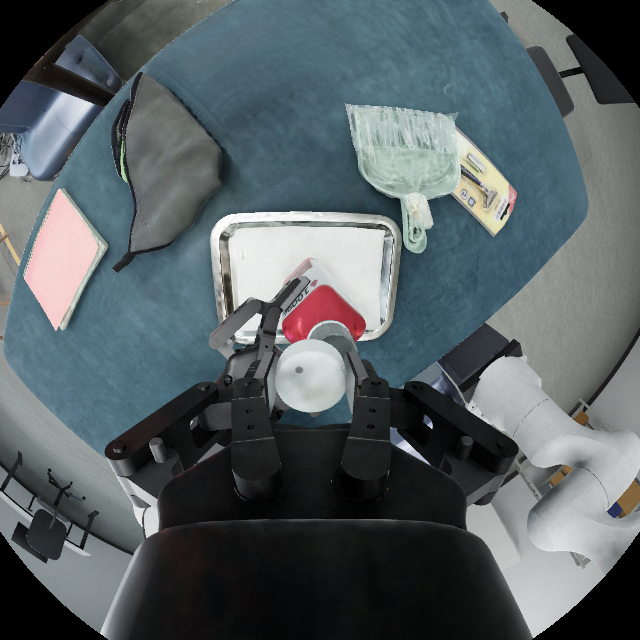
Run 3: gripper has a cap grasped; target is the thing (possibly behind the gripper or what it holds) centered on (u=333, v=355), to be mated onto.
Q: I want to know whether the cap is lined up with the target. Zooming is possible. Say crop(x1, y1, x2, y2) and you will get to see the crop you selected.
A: crop(200, 270, 380, 450)
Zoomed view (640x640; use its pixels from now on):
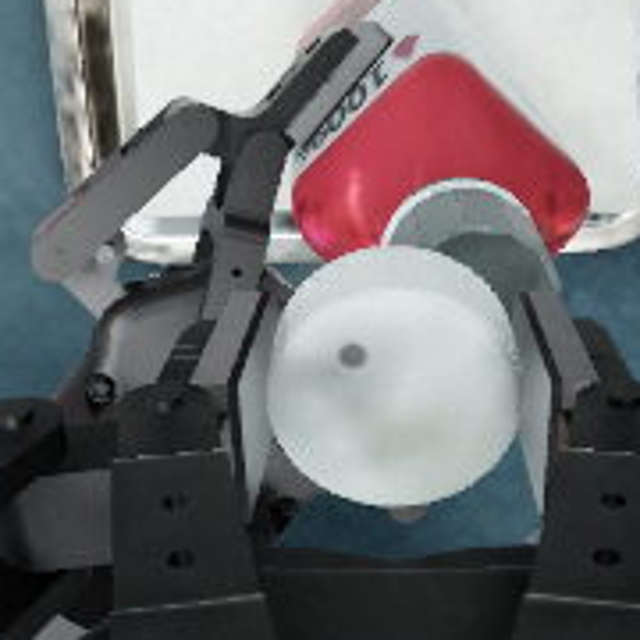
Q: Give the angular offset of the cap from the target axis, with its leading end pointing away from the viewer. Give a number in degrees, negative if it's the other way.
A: 7.5
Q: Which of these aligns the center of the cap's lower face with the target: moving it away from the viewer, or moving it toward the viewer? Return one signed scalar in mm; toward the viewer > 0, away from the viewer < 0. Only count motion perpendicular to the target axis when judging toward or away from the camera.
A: -10.3
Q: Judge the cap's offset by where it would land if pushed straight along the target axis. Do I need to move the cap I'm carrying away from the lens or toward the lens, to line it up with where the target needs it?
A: I need to move it away from the lens.
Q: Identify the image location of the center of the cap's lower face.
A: (394, 353)
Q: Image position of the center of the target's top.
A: (475, 302)
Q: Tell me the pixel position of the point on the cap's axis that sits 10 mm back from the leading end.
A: (395, 383)
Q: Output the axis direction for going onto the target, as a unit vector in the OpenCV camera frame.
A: [-0.12, -0.42, 0.90]
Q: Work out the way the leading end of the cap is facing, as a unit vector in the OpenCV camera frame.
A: [-0.05, -0.31, 0.95]
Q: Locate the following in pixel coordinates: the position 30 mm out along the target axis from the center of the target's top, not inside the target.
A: (503, 393)
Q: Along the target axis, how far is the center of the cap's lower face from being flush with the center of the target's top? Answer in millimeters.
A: 25.4 mm
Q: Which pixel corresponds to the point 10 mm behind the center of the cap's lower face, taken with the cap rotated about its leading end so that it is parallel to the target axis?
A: (399, 389)
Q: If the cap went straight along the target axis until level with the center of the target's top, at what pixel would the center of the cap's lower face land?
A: (382, 278)
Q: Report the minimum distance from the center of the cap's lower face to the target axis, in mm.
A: 19.7 mm
